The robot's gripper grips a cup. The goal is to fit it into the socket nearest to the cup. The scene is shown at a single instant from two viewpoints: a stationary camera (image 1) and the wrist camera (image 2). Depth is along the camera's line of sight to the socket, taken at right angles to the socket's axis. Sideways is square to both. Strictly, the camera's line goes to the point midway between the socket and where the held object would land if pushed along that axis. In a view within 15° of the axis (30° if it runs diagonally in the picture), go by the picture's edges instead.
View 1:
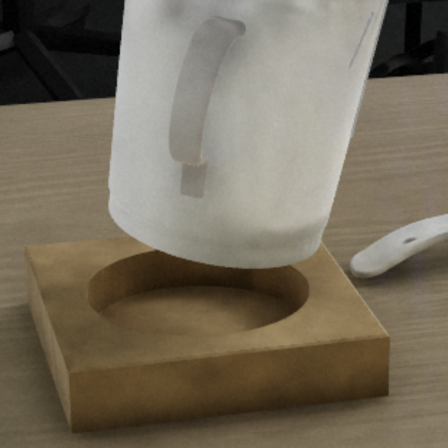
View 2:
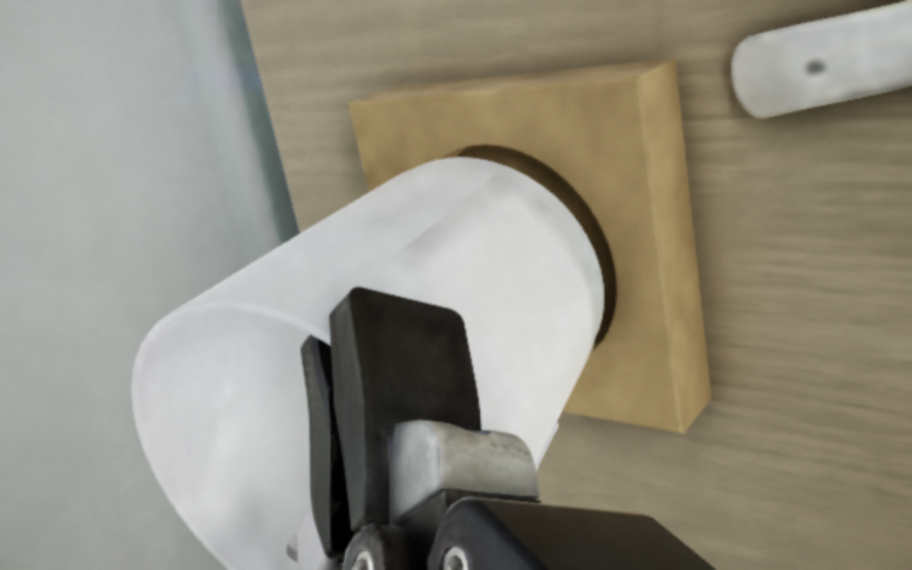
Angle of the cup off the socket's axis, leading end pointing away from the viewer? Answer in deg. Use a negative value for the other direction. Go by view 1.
1
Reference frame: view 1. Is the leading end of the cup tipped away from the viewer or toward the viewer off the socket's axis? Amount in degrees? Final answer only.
1° away
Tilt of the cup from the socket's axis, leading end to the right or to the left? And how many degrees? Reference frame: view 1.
10° left
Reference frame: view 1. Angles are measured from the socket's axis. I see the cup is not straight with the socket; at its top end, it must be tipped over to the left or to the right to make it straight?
It must be tipped to the left.
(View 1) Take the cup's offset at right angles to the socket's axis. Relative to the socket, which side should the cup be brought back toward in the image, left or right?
Left
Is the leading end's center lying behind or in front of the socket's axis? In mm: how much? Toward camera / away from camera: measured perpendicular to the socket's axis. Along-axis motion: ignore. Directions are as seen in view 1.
5.5 mm behind
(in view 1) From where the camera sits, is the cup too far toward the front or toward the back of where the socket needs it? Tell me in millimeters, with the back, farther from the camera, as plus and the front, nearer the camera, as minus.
+5.5 mm
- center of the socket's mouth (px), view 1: (198, 289)
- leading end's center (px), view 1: (214, 222)
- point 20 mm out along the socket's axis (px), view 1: (196, 227)
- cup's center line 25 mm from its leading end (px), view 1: (228, 145)
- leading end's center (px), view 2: (481, 276)
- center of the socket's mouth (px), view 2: (505, 262)
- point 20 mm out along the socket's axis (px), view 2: (463, 291)
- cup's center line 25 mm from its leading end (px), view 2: (437, 323)
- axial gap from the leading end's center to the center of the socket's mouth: 19.3 mm
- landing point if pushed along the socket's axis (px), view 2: (522, 249)
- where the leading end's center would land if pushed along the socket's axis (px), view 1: (216, 281)
